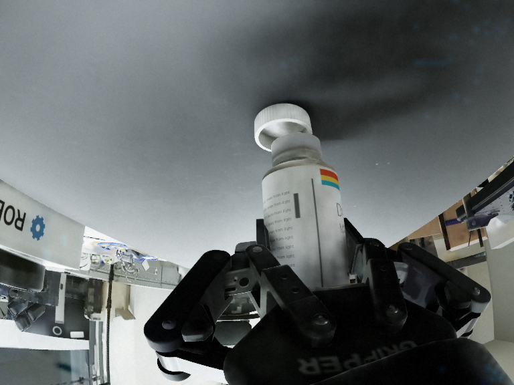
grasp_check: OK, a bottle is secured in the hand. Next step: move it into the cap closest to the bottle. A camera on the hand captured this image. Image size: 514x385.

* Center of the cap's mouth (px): [283, 137]
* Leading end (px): [295, 145]
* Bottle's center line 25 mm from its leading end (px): [299, 178]
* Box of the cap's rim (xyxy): [258, 121, 309, 151]
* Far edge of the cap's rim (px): [285, 151]
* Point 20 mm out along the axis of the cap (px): [286, 162]
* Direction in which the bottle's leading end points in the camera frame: [-0.04, -0.94, 0.33]
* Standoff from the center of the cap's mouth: 3.2 mm
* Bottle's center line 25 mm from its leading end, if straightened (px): [299, 177]
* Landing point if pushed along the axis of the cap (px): [295, 142]
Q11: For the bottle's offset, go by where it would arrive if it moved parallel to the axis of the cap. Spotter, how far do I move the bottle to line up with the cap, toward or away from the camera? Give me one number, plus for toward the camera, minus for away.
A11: +7.1 mm
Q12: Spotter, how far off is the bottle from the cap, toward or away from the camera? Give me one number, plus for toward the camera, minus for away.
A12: -7.1 mm
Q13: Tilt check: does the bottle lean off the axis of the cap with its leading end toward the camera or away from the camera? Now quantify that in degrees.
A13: 5° toward
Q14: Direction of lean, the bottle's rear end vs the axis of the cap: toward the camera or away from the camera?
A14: Away
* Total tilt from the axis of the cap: 5°
